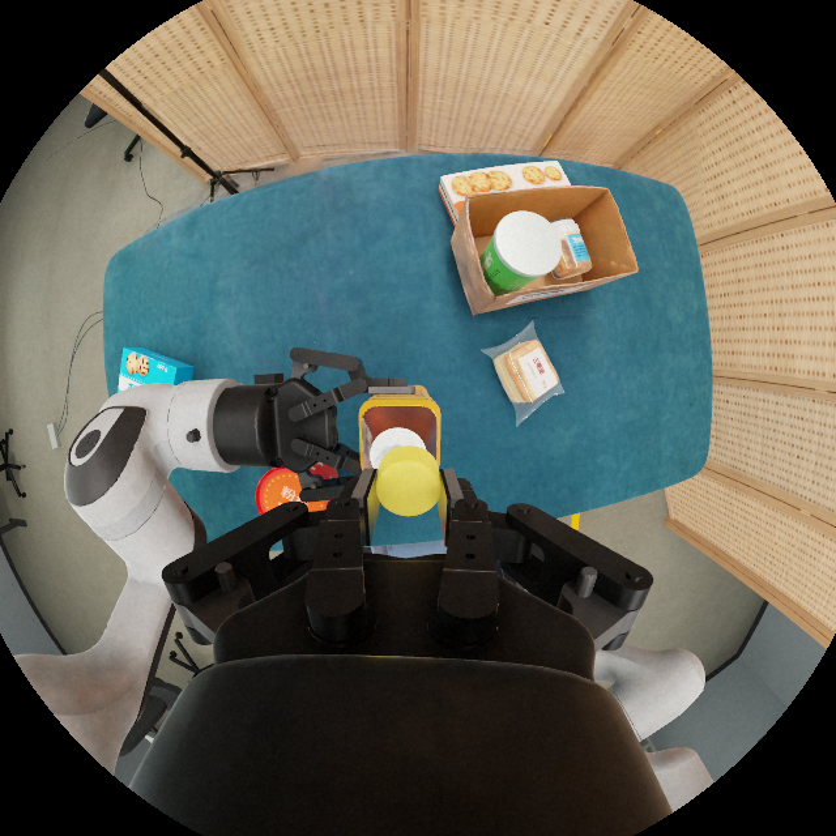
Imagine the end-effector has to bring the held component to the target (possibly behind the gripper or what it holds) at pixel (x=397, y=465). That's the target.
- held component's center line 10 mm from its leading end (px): (408, 483)
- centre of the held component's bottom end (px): (408, 473)

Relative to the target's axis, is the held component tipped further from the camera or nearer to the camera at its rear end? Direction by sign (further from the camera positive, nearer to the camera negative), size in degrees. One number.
9

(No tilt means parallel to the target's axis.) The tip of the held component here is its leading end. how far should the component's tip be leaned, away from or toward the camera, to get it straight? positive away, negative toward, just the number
+9°
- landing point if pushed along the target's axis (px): (408, 469)

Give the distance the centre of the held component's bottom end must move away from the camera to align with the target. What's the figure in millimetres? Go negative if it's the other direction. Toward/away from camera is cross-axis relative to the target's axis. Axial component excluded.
-2.0

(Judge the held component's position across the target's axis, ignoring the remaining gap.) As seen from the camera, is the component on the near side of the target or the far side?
far
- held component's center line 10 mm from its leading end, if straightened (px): (408, 480)
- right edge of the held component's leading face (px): (438, 474)
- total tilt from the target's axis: 9 degrees
